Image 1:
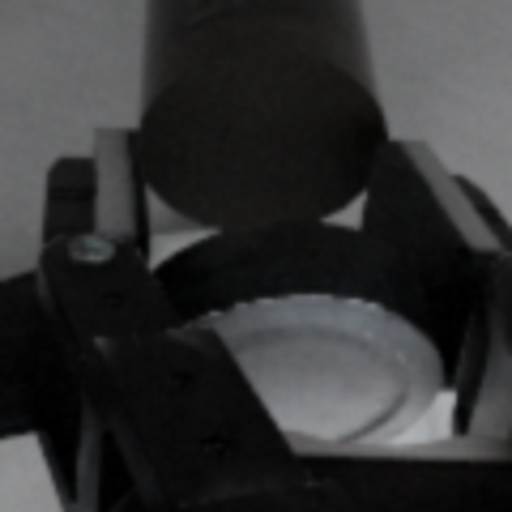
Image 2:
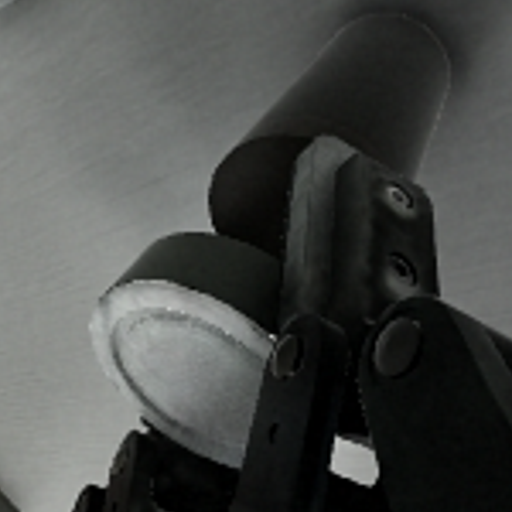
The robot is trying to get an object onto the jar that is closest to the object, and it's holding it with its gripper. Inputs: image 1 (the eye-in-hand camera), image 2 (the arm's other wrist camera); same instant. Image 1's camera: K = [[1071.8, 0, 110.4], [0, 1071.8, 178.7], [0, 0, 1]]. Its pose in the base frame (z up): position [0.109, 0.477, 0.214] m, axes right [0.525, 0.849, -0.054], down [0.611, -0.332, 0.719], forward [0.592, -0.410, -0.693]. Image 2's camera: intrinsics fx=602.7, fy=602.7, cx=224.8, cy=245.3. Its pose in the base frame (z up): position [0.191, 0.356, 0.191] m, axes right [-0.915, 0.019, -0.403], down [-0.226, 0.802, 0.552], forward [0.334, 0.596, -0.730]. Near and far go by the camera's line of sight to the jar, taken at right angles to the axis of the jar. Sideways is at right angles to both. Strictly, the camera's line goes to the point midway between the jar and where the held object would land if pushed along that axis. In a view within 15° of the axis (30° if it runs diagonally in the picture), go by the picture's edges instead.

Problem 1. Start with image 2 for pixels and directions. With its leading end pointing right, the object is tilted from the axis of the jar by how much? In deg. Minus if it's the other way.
+1.5
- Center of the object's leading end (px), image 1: (273,316)
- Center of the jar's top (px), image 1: (259,150)
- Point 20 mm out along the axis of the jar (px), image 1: (265,244)
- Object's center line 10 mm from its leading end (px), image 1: (282,377)
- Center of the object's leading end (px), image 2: (234,330)
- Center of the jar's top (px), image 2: (295,223)
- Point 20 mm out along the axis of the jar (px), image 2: (261,279)
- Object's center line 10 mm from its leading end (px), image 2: (206,372)
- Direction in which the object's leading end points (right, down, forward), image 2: [0.45, -0.59, 0.68]
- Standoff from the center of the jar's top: 33 mm
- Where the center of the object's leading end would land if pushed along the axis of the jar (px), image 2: (296,226)
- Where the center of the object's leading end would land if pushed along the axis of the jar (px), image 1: (262,148)
